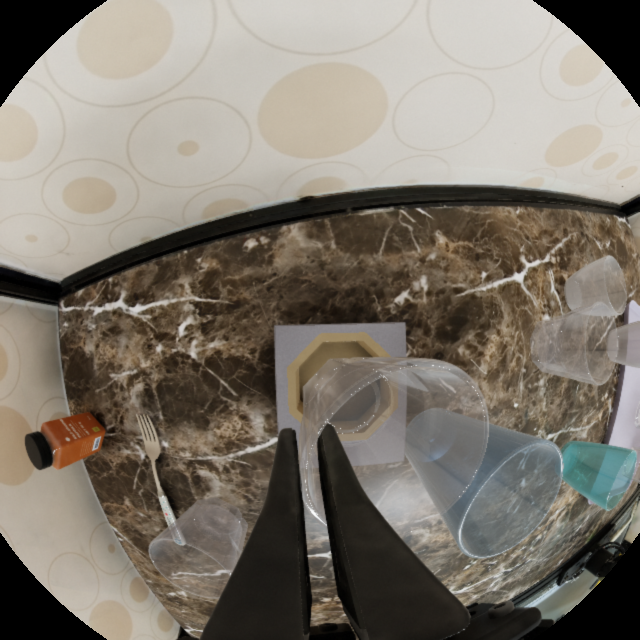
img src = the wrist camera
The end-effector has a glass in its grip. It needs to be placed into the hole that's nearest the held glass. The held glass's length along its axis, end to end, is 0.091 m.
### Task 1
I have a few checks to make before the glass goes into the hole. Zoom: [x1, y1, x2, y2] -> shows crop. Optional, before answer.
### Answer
[250, 320, 460, 530]
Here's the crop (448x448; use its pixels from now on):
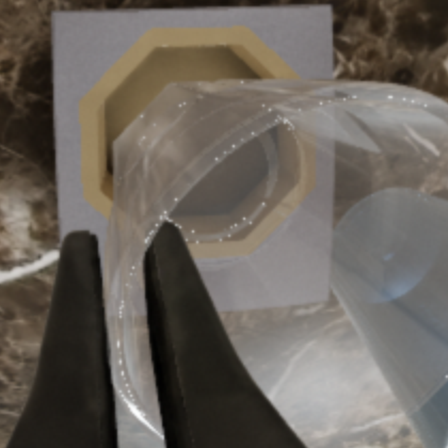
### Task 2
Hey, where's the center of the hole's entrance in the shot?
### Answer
[200, 147]
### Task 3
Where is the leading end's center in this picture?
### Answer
[209, 174]
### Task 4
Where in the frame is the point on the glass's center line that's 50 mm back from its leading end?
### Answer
[263, 232]
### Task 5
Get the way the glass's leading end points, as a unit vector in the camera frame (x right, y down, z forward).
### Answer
[-0.16, 0.01, 0.99]
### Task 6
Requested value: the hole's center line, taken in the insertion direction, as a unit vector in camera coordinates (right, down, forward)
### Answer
[-0.01, 0.09, 1.00]
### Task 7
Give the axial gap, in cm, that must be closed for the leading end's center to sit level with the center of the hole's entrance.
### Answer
Can't tell exactly when looking along the axis: roughly 0.10 to 2.10 cm. A look from the side would settle it.
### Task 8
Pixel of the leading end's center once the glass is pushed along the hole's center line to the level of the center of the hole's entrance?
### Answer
[206, 170]
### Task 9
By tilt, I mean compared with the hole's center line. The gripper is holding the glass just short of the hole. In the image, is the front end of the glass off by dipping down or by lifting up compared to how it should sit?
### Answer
up
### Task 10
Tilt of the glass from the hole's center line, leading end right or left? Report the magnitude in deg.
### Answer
left, 9°
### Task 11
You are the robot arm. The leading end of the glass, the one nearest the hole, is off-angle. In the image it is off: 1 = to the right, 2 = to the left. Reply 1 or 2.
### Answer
2
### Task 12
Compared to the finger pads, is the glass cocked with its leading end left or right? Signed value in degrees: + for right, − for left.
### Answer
-4
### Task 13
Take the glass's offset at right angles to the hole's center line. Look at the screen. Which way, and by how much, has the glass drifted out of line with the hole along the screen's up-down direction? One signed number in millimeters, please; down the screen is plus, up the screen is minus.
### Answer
+8.0 mm
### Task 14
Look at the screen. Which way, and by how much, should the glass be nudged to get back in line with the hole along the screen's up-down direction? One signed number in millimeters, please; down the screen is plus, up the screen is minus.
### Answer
-8.0 mm
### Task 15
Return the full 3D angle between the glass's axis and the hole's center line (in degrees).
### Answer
10°
